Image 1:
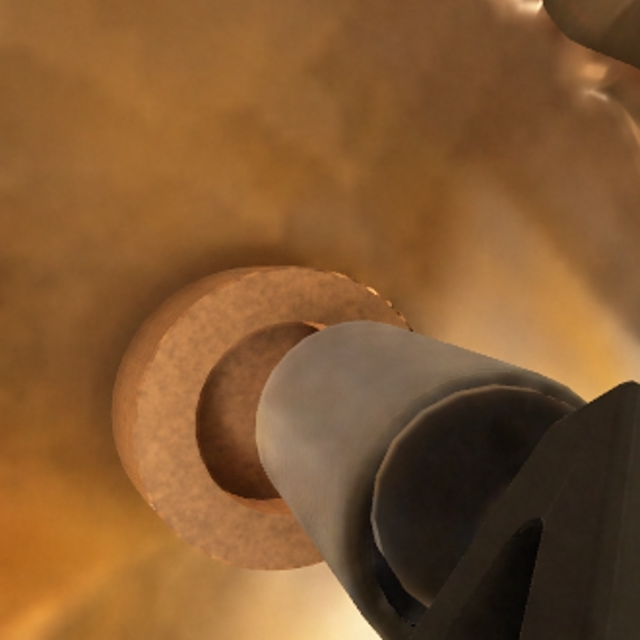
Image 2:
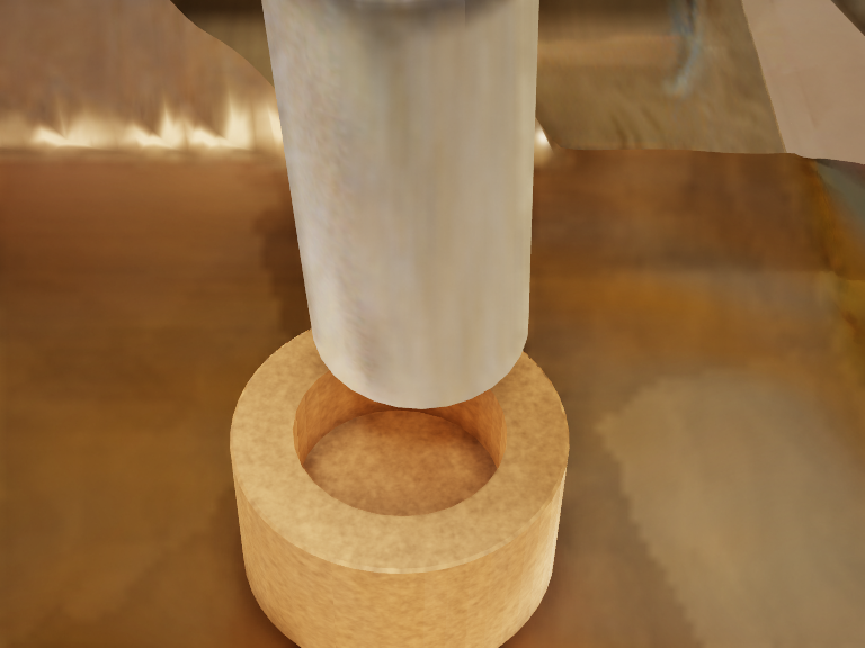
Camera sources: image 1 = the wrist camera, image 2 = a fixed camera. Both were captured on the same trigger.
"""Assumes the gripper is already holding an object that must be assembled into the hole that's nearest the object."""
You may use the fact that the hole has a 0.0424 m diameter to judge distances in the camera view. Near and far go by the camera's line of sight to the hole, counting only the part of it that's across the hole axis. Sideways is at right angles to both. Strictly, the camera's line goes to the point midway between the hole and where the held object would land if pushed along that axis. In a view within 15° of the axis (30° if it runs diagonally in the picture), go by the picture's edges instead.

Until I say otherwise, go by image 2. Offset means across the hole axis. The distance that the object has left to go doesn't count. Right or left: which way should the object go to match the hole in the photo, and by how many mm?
Left, 3.6 mm
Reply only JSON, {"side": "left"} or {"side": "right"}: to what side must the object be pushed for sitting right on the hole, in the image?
{"side": "left"}
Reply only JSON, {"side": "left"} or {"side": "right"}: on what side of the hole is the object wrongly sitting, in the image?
{"side": "right"}
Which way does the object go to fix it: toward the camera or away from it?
Toward the camera, 6.1 mm.
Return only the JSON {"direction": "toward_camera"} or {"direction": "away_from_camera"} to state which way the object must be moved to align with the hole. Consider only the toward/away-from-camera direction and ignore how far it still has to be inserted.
{"direction": "toward_camera"}
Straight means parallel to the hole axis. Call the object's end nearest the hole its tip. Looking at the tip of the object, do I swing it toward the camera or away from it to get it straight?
Toward
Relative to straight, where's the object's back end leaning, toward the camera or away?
It's leaning toward the camera.
